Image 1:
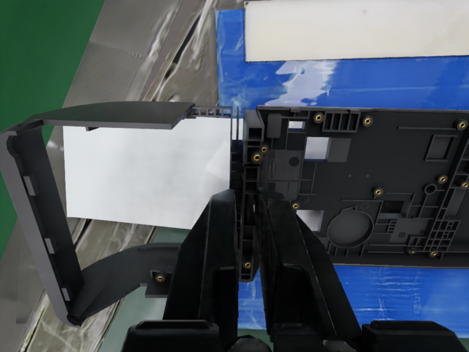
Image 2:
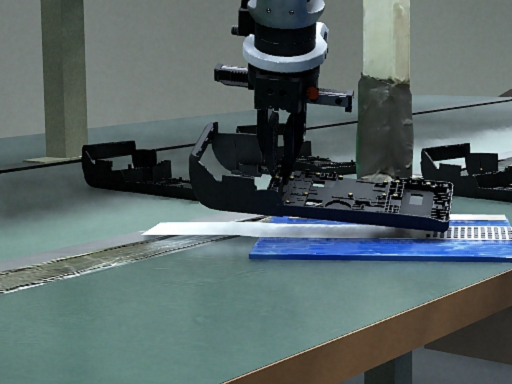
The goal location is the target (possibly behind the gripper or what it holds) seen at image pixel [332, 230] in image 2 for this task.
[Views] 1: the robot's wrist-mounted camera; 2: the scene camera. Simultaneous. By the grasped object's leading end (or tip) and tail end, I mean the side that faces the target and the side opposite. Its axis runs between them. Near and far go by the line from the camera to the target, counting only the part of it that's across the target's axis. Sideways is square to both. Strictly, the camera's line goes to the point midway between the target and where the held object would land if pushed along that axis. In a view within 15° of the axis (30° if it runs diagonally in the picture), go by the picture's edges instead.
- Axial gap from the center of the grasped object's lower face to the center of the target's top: 25.0 mm
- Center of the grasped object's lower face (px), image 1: (338, 186)
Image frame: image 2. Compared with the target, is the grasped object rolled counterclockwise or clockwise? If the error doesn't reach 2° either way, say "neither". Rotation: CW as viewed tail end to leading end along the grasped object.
neither
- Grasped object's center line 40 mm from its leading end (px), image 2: (334, 157)
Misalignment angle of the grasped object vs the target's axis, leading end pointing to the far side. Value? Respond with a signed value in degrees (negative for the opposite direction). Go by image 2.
18
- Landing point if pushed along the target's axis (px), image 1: (324, 179)
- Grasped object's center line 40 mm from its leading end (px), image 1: (381, 240)
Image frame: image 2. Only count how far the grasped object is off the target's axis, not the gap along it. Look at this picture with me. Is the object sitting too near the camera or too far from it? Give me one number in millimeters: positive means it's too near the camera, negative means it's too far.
+0.9 mm
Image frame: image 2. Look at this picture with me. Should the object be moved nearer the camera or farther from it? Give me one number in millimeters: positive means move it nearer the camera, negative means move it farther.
-0.9 mm
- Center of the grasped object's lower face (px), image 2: (332, 201)
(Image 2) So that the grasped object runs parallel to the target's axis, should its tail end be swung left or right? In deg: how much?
Left, 3°
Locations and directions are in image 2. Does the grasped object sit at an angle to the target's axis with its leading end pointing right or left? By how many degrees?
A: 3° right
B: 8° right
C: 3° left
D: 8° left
C
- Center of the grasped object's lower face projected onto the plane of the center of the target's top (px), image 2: (332, 230)
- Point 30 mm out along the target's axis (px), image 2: (332, 195)
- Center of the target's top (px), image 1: (324, 178)
